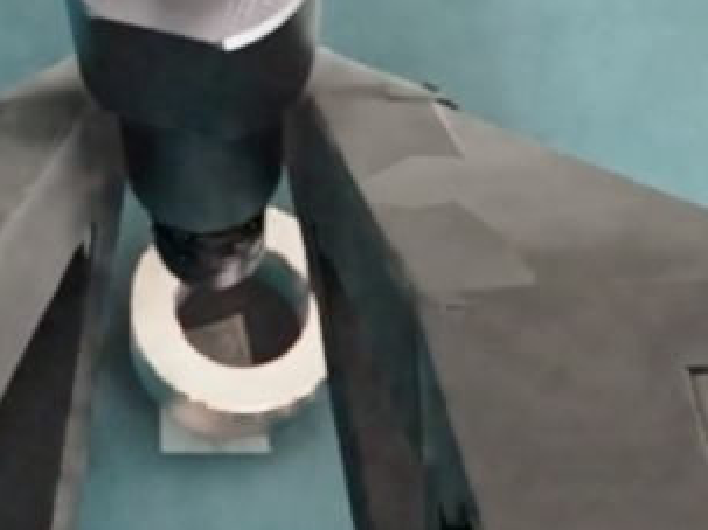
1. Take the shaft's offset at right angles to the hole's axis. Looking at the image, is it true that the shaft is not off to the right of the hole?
Yes
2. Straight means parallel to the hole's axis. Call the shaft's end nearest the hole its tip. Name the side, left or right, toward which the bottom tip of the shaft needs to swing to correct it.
left
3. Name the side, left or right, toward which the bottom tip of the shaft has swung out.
right
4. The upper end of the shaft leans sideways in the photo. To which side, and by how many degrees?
Left, 4°
